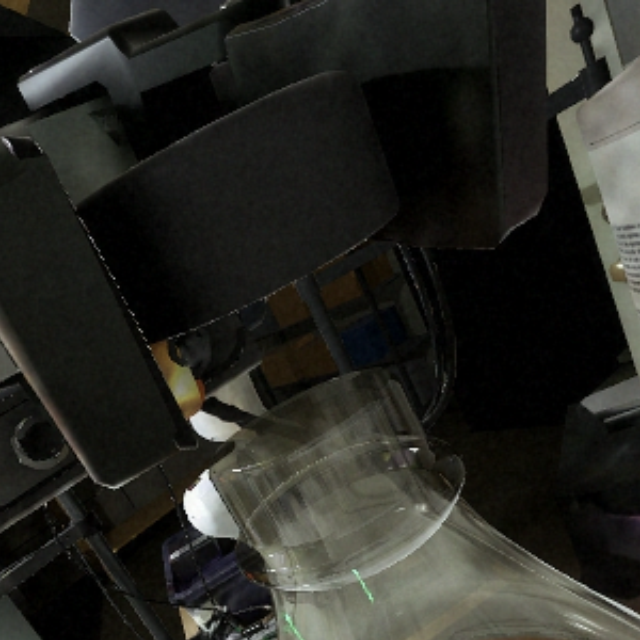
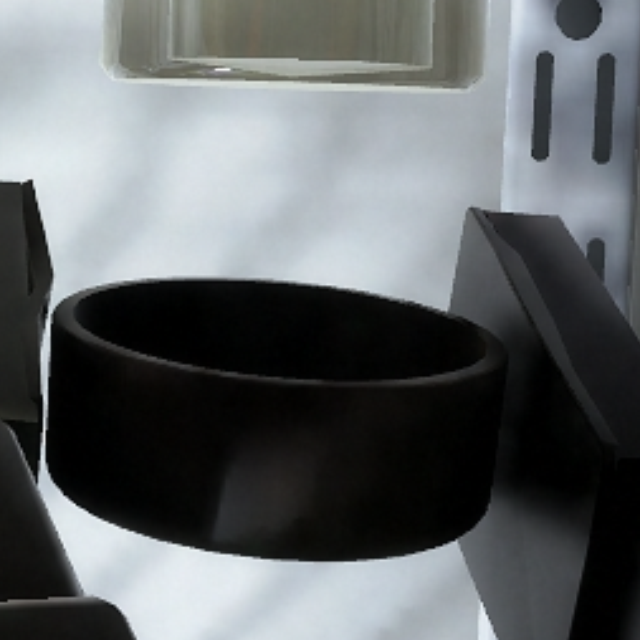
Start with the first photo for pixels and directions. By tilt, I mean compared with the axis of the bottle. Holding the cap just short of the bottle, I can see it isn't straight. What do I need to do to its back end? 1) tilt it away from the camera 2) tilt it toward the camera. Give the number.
1

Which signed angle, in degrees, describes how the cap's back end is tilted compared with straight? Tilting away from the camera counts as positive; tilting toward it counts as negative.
-8°

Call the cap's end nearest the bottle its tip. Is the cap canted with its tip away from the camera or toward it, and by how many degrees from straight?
Tip away from the camera, 8°

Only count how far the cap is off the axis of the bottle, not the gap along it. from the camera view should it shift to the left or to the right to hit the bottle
to the left

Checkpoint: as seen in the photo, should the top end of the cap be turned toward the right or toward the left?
left

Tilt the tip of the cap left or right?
Right

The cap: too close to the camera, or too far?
Too close

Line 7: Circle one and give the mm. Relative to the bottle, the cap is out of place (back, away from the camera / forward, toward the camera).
Forward, toward the camera, 4.4 mm
